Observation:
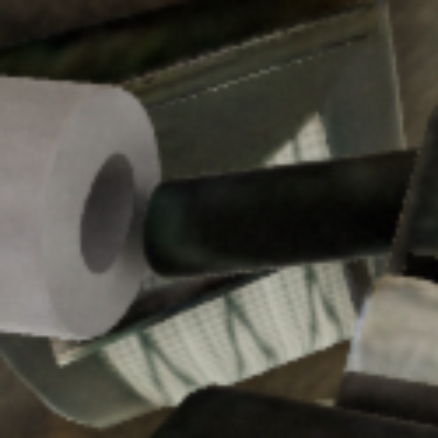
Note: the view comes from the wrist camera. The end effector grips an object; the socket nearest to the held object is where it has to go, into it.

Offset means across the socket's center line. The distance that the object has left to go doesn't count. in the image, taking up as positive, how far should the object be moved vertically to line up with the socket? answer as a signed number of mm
+2 mm

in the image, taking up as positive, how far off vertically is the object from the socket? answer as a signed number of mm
-2 mm

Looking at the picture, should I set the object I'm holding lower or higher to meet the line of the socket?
higher

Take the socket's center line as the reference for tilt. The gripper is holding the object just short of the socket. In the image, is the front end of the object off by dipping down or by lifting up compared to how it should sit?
down

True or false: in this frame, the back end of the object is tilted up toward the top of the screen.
True

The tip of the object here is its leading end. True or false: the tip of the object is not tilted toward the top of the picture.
True

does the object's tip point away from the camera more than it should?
yes

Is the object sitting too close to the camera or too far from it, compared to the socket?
Too far

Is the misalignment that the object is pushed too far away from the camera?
Yes
